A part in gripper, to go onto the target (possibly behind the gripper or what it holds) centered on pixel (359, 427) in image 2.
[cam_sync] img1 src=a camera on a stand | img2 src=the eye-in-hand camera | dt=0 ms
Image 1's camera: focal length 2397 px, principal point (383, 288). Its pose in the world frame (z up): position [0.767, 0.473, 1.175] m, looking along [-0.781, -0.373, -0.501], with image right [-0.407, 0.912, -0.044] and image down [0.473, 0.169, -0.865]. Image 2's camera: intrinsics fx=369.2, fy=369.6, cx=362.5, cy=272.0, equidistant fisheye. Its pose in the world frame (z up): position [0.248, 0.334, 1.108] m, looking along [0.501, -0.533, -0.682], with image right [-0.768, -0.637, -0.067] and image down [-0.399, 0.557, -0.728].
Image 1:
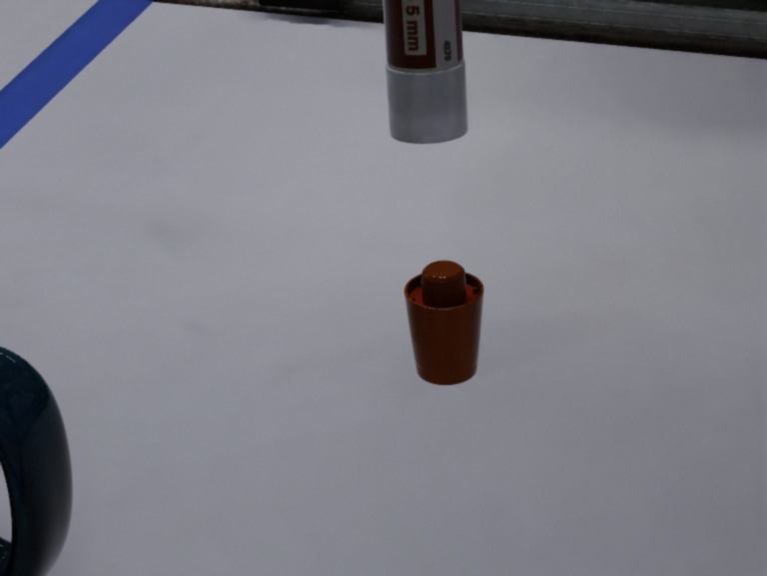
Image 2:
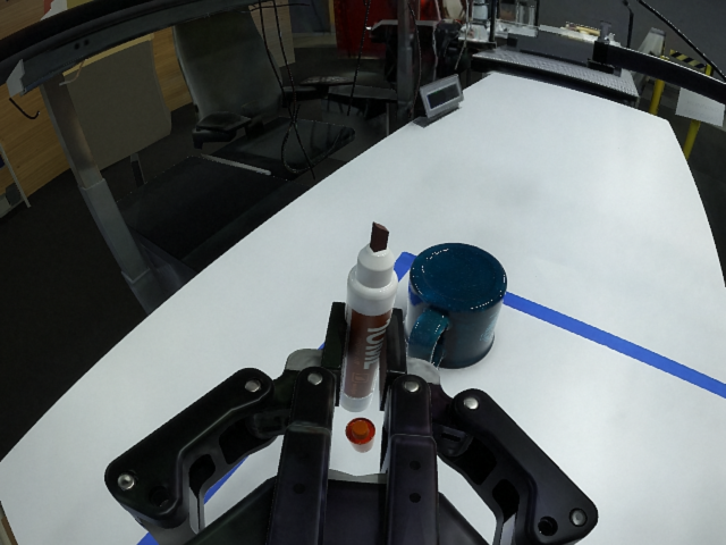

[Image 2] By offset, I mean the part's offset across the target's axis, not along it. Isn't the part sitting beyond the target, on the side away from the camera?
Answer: Yes
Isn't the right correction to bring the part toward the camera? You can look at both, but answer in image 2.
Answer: Yes
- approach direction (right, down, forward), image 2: [0.07, 0.73, 0.68]
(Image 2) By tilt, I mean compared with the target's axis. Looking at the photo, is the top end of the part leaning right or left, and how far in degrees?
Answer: Right, 8.4°
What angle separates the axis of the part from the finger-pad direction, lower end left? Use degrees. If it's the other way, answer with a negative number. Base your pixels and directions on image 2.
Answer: 0.4
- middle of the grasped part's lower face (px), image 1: (429, 132)
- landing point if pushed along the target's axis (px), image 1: (434, 270)
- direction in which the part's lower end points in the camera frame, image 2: [-0.09, 0.71, 0.70]
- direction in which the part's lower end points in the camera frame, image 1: [0.06, 0.93, 0.36]
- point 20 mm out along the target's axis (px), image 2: (357, 413)
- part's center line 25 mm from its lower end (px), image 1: (423, 25)
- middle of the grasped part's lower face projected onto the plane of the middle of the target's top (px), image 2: (359, 424)
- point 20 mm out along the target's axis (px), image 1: (440, 193)
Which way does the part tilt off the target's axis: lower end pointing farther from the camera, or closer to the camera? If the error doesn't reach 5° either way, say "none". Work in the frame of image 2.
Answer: none
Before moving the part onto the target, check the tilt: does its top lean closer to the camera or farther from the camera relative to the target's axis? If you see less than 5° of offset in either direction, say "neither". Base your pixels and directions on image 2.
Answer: neither
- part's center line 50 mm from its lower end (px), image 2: (363, 345)
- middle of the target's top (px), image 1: (443, 268)
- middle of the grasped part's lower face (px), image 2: (354, 397)
